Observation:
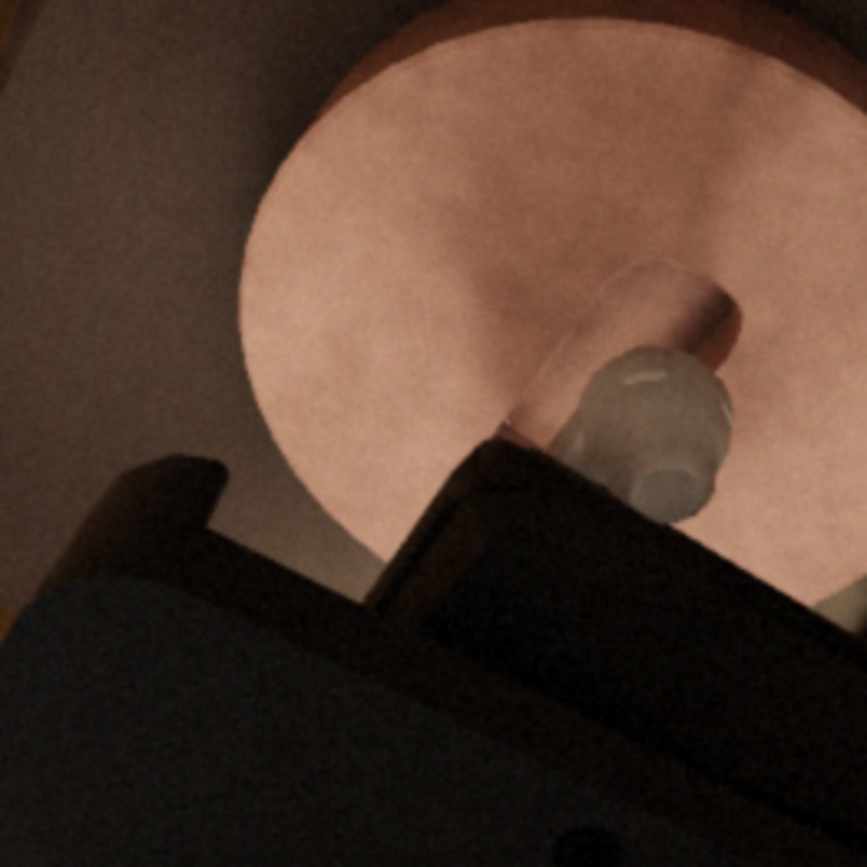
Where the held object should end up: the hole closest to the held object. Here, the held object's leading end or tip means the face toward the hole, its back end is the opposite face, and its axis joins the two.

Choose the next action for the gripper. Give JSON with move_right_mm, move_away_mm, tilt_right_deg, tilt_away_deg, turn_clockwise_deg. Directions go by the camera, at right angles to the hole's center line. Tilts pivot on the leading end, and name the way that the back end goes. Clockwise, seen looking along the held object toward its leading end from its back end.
{"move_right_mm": 0.2, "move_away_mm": -0.1, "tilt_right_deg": -10, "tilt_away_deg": 1, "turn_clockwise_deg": 0}
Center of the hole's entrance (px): (609, 388)
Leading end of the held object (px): (593, 470)
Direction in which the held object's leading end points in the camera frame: [-0.11, -0.64, 0.76]
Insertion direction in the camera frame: [0.07, -0.63, 0.78]
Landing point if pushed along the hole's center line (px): (608, 388)
